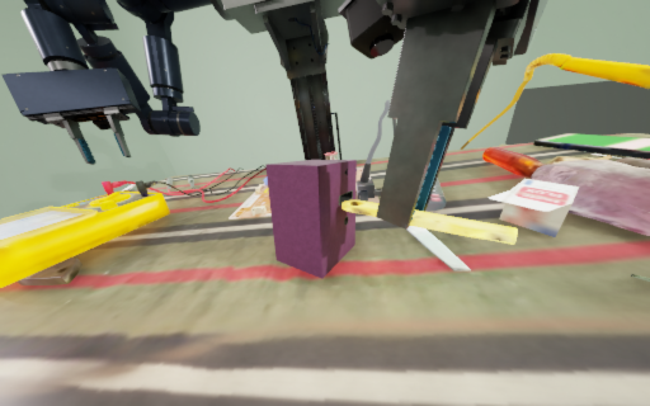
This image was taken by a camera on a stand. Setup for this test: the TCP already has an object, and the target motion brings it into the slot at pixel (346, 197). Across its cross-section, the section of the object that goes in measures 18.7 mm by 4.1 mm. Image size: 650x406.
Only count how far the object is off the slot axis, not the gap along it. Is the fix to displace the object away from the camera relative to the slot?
Yes
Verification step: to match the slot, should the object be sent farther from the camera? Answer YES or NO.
YES
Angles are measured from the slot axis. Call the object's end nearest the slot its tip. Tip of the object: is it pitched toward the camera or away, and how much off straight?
Away, 7.2°
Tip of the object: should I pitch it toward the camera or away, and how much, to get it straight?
Toward, 7.2°
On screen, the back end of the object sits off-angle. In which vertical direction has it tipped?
Down
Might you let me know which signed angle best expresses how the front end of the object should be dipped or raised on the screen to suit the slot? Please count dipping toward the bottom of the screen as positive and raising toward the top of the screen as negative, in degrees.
+2.2°
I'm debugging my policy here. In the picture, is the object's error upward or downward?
Downward
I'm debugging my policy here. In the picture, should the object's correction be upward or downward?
Upward
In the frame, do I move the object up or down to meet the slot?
up
